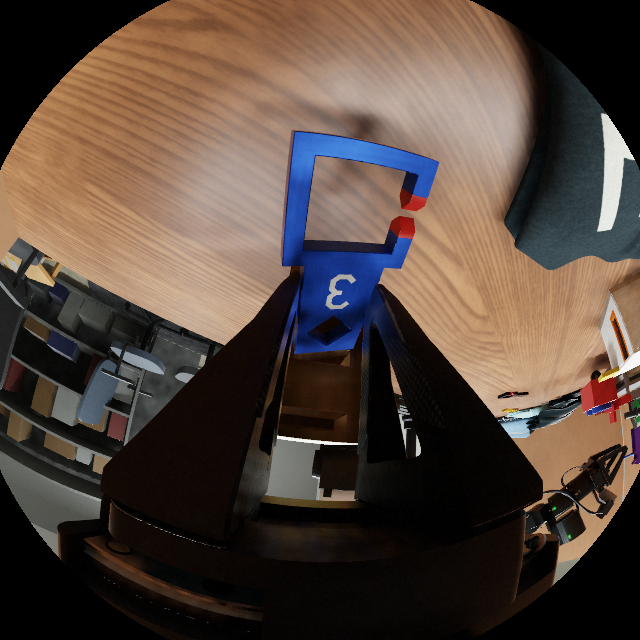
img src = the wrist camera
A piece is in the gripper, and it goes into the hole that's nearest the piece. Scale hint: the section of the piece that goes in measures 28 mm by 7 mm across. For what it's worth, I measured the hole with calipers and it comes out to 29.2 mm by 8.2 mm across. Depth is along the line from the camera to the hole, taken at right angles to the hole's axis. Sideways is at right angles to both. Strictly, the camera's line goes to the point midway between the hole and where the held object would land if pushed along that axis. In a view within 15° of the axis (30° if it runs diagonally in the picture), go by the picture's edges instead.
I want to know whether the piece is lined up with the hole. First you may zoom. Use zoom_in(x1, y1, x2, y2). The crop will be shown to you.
zoom_in(220, 80, 550, 410)
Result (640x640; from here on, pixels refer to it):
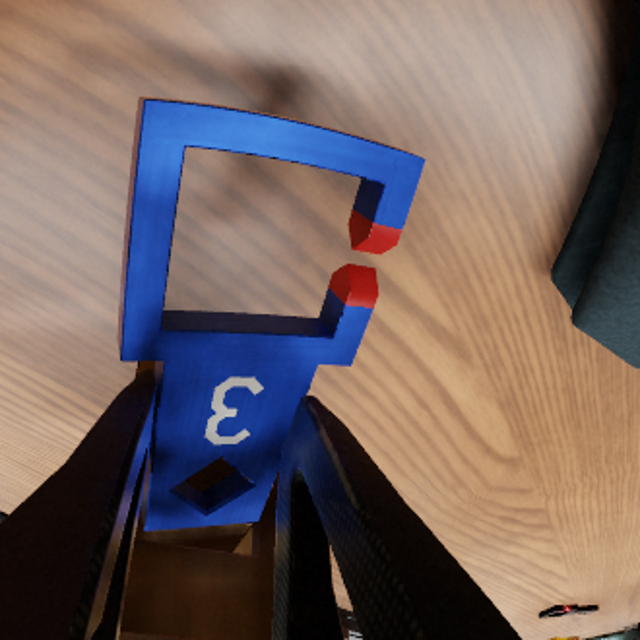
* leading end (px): (200, 515)
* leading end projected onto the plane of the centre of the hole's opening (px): (198, 519)
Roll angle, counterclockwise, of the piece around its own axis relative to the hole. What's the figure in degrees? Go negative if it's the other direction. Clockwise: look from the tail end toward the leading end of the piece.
+15
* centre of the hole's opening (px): (193, 531)
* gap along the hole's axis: 2.5 mm
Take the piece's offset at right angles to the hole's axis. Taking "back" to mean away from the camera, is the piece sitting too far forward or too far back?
too far back
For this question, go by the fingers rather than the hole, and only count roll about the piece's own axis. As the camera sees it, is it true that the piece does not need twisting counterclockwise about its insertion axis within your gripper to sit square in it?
Yes
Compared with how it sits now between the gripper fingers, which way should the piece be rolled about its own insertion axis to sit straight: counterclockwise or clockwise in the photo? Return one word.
clockwise
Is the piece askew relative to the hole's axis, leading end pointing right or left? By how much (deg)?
right, 6 deg
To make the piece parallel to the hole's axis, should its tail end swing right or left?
right
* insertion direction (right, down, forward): [-0.16, 0.48, 0.86]
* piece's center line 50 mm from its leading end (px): (245, 332)
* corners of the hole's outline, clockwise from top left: (136, 506), (252, 524), (251, 555), (131, 537)
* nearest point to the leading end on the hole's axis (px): (195, 527)
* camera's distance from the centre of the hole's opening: 11.4 cm
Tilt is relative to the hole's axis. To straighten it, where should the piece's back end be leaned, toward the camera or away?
It should be leaned toward the camera.
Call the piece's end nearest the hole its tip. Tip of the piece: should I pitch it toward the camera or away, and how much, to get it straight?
Away, 13°
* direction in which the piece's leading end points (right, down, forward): [-0.14, 0.69, 0.71]
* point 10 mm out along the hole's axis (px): (201, 515)
